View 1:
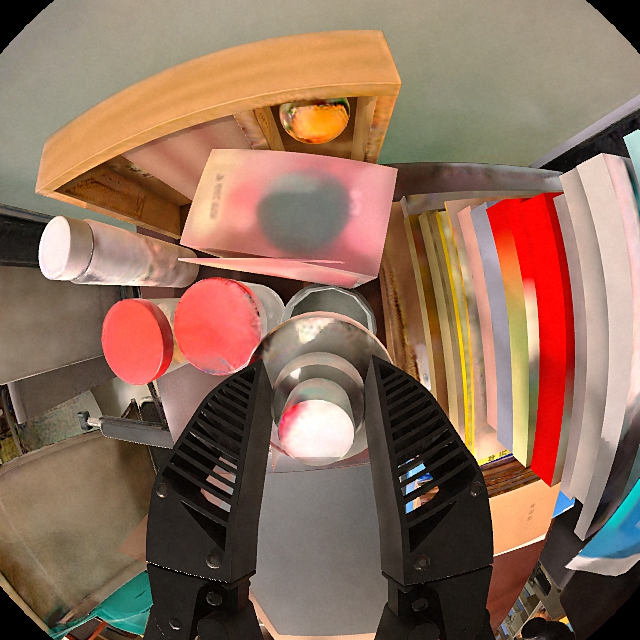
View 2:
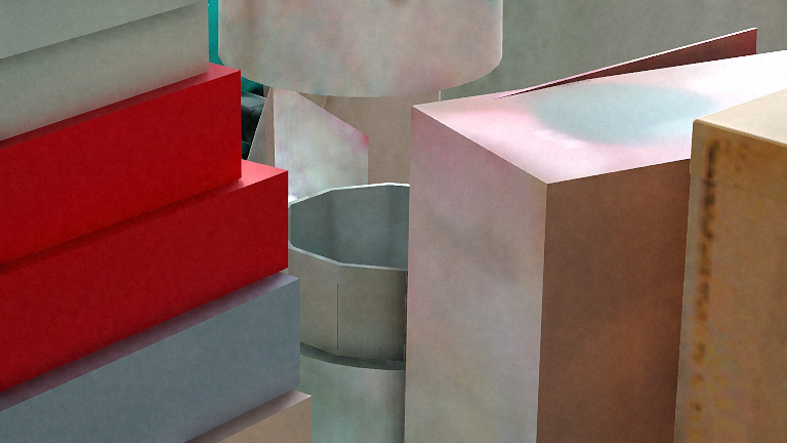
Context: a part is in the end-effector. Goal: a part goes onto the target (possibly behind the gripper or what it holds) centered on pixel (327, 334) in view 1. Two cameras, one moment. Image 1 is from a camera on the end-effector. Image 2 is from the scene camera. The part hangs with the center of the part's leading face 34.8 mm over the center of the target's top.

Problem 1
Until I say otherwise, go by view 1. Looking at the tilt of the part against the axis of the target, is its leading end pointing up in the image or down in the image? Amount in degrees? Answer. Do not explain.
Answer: 1 deg down

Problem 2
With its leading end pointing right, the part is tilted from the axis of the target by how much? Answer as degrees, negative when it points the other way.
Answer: -1

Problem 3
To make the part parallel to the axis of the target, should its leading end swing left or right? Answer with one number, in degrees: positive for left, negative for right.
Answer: -1

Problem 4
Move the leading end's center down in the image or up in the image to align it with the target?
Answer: up
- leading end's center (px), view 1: (320, 380)
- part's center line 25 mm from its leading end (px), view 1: (319, 398)
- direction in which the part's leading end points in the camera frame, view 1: [0.03, -0.06, 1.00]
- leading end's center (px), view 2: (360, 51)
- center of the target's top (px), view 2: (397, 224)
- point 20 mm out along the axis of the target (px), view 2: (399, 136)
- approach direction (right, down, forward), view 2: [-0.02, 0.94, 0.34]
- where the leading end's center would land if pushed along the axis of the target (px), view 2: (358, 202)
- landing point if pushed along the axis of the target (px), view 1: (323, 362)
